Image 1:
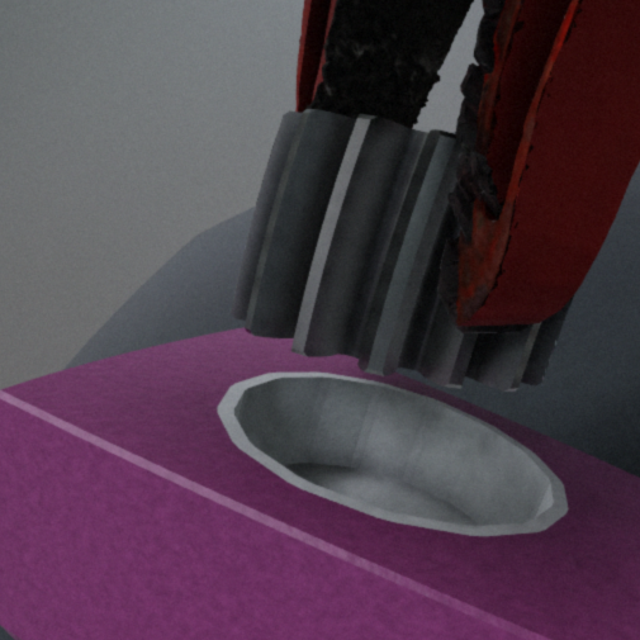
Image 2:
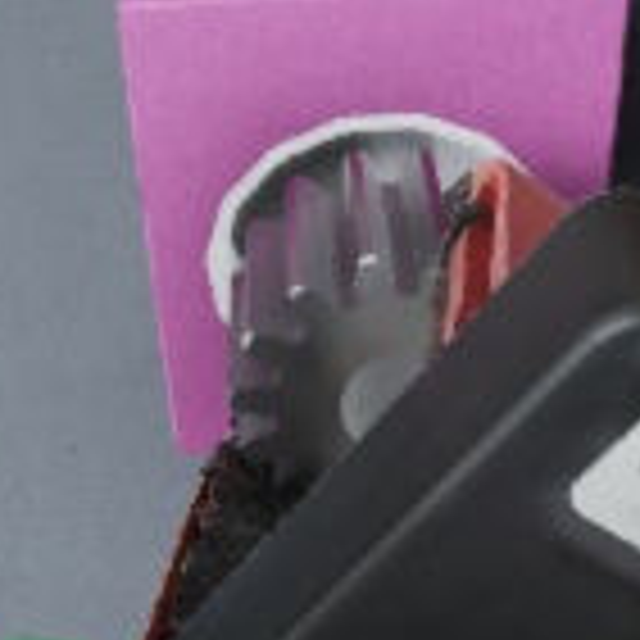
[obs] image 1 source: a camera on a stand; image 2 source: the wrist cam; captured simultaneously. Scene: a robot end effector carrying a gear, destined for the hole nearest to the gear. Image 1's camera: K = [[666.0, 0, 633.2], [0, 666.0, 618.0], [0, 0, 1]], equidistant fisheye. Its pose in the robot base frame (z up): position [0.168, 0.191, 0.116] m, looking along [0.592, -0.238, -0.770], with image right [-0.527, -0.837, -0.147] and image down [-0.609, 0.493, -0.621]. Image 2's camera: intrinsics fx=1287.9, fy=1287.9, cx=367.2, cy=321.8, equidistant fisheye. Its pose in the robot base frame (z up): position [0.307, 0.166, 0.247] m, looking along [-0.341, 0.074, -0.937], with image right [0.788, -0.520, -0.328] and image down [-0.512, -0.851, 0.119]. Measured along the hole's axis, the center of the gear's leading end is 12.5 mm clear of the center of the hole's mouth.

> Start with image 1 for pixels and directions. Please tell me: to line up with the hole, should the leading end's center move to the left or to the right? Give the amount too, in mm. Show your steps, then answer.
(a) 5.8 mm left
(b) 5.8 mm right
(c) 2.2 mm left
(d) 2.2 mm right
Leading end at (389, 337), hole at (399, 438)
Gap along the axis ≈ 12.5 mm
Pushed straight in, it lands at (360, 422)
Its miss has a component of 41.5 px to the left
Scale that way ≈ 7.17 px/mm
Offset = 41.5 / 7.17 = 5.8 mm
Answer: b
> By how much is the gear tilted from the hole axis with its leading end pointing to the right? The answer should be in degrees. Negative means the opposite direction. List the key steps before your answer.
Leading end at (389, 337)
20 mm back along its center line: (435, 190)
If it were straight, that would be at (447, 194)
The difference has a component of 12.1 px to the left
At about 7.8 px/mm, that's 12.1 / 7.8 = 1.6 mm
Its tail end leans asin(1.6 / 20) = 5° that way, so its leading end points to the right
Answer: +5
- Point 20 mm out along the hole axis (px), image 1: (451, 299)
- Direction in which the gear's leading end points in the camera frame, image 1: [-0.36, 0.81, 0.46]
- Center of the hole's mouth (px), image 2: (382, 263)
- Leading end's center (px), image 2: (389, 284)
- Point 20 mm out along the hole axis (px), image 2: (396, 355)
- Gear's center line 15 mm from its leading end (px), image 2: (399, 352)
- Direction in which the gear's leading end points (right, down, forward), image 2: [-0.07, -0.58, 0.81]
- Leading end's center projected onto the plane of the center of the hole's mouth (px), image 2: (380, 229)
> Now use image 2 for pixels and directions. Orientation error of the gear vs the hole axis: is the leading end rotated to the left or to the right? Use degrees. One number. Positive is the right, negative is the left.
+1
